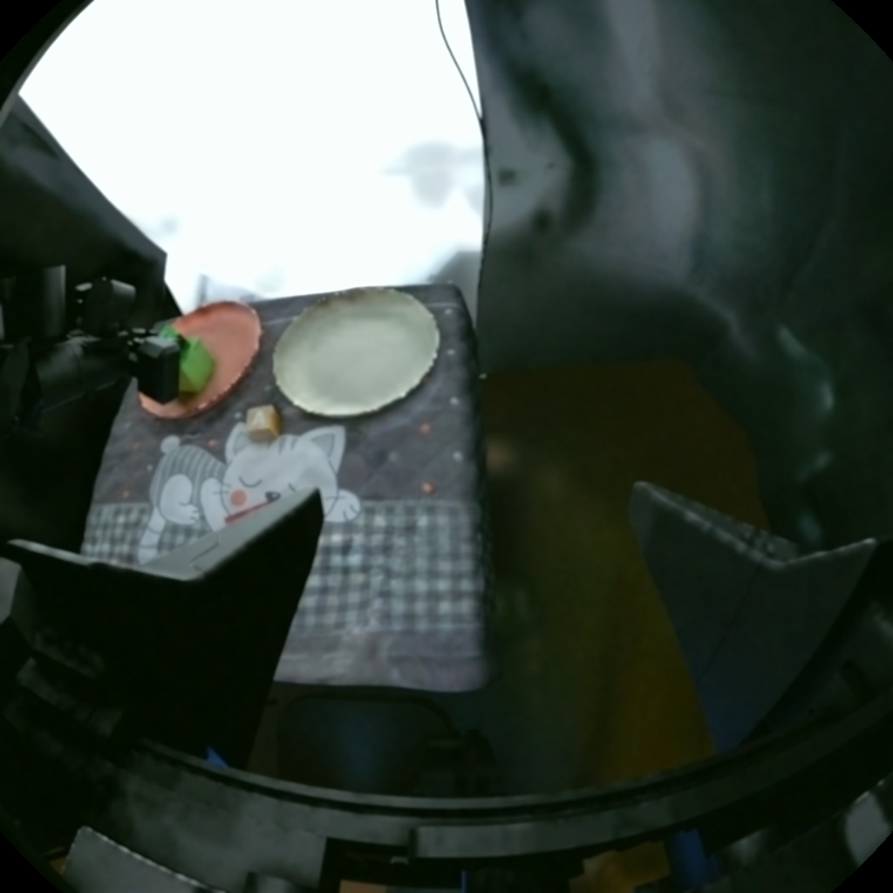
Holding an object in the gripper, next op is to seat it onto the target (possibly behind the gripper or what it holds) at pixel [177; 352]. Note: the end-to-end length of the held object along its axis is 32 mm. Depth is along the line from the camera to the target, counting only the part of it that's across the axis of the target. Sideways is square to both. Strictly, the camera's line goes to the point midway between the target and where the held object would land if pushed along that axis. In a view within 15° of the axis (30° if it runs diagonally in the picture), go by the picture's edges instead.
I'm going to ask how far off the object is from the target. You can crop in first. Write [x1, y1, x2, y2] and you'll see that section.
[140, 300, 240, 400]
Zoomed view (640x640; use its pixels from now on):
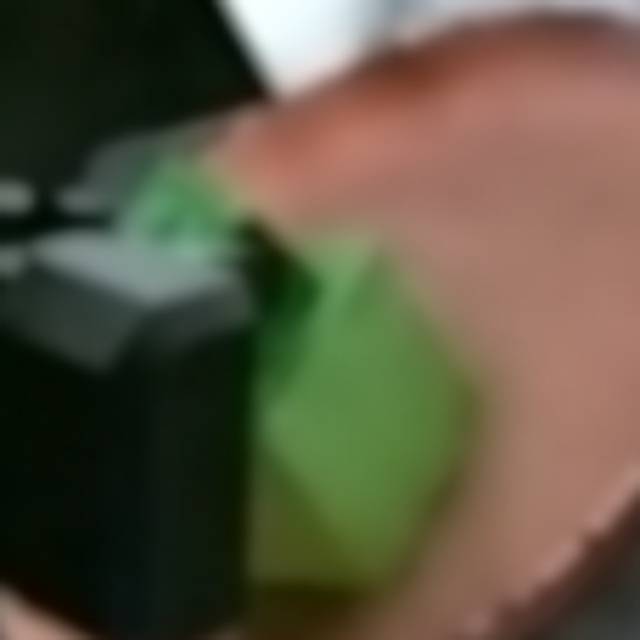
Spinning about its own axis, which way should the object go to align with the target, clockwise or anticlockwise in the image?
It should go anticlockwise.
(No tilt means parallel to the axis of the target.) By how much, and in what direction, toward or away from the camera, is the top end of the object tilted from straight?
9° toward the camera
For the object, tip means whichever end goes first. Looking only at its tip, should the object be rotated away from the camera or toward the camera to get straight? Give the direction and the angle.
Toward the camera, 9°
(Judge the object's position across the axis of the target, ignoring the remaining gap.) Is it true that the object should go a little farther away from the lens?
Yes
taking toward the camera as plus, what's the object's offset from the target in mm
+6.1 mm
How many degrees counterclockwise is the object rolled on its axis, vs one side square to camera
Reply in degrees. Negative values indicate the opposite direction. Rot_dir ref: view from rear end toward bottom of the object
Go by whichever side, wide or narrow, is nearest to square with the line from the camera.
4
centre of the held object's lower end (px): [241, 320]
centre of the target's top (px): [236, 332]
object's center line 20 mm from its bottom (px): [190, 271]
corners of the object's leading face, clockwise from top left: [250, 227], [334, 288], [234, 418], [152, 351]
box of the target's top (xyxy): [98, 237, 378, 437]
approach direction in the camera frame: [0.02, 0.45, 0.89]
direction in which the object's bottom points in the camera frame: [-0.03, 0.28, 0.96]
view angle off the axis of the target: 55 deg
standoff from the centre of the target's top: 5.6 mm
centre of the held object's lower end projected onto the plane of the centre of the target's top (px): [255, 338]
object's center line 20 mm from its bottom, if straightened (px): [192, 255]
